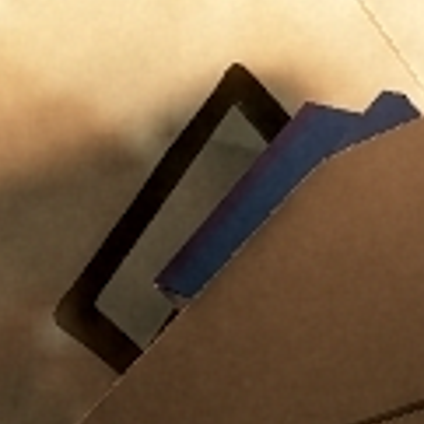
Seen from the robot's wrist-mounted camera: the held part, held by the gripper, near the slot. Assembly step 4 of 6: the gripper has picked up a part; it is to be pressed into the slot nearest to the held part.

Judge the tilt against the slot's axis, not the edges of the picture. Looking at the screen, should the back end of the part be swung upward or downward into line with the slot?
upward

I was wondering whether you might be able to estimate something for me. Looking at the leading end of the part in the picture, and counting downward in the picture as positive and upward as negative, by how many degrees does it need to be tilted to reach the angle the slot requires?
+2.5°

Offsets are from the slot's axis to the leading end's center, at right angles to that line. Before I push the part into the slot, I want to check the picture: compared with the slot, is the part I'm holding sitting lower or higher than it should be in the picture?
higher

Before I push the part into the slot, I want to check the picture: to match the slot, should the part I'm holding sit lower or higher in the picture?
lower

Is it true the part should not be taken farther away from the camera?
Yes

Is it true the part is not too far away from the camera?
No

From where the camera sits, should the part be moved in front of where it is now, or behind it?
in front

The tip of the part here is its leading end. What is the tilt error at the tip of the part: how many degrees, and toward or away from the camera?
8.5° away from the camera

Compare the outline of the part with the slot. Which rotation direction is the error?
Clockwise
